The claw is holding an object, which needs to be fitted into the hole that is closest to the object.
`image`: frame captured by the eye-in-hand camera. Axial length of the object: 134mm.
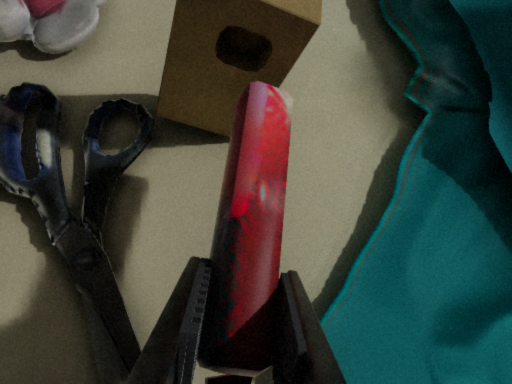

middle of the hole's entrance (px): (243, 50)
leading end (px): (265, 95)
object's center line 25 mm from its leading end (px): (259, 145)
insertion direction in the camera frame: [0.11, -0.90, 0.42]
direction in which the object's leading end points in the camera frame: [0.11, -0.89, 0.44]
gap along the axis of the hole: 17.5 mm
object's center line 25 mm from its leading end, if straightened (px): (259, 146)
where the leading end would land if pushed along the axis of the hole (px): (269, 64)
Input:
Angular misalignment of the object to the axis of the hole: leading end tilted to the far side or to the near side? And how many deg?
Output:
far side, 1°
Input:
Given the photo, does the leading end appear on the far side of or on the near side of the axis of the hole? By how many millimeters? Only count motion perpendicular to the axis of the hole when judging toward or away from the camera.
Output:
far side, 5.2 mm
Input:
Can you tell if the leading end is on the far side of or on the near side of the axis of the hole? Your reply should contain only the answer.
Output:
far side
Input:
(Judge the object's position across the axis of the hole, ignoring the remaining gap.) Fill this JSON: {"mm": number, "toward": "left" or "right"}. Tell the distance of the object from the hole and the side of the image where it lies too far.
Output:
{"mm": 12.0, "toward": "right"}
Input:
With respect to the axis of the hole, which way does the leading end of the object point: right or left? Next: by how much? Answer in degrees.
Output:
0°
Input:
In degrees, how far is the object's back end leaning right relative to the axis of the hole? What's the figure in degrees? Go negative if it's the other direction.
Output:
0
